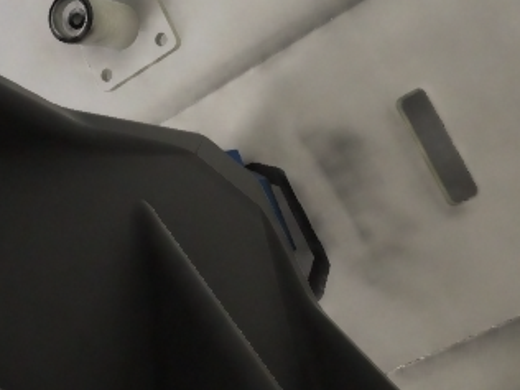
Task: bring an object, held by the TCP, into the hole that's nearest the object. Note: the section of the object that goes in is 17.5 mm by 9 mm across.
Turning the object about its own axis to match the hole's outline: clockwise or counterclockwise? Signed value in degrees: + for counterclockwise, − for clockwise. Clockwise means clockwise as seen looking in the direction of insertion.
5

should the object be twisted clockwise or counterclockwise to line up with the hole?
counterclockwise

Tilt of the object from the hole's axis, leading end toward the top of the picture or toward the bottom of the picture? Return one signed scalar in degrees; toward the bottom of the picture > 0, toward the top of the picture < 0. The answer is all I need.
-2
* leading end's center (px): [256, 224]
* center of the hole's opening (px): [269, 235]
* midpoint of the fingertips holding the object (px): [181, 195]
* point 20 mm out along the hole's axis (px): [213, 254]
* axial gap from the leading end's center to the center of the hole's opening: 4.1 mm
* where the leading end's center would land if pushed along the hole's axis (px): [266, 221]
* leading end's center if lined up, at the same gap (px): [259, 239]
